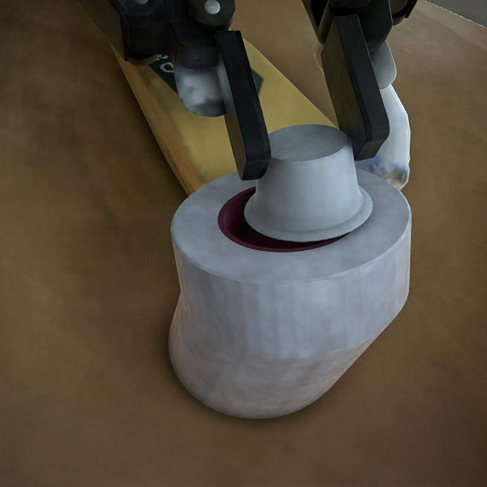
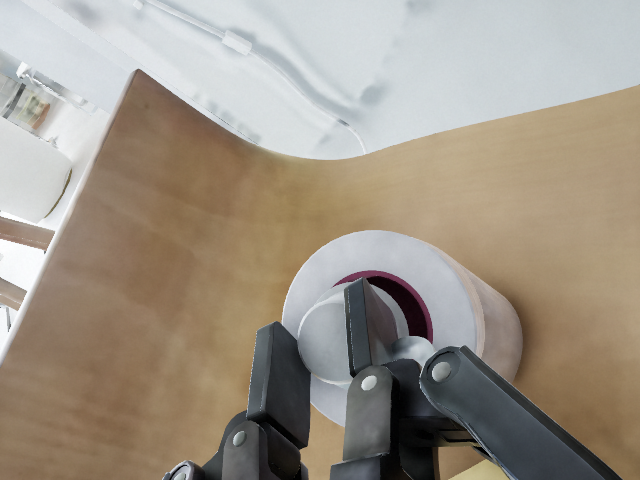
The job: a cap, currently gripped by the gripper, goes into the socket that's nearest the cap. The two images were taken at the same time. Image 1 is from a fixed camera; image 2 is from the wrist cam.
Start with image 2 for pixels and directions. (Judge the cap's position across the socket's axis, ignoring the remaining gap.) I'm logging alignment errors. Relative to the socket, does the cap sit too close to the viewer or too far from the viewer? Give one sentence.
It sits too far from the viewer.
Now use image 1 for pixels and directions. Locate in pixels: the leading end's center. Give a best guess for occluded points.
(307, 208)
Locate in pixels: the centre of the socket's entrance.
(288, 213)
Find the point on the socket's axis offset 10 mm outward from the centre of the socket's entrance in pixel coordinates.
(286, 184)
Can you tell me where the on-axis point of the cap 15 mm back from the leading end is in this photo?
(304, 164)
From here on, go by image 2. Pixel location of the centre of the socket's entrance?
(371, 331)
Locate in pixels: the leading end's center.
(356, 335)
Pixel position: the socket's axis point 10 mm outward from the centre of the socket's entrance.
(363, 333)
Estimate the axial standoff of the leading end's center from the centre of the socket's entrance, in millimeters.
0.8
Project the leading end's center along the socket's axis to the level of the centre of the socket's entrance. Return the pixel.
(356, 335)
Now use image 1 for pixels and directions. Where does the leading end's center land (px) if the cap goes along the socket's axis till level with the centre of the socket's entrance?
(307, 210)
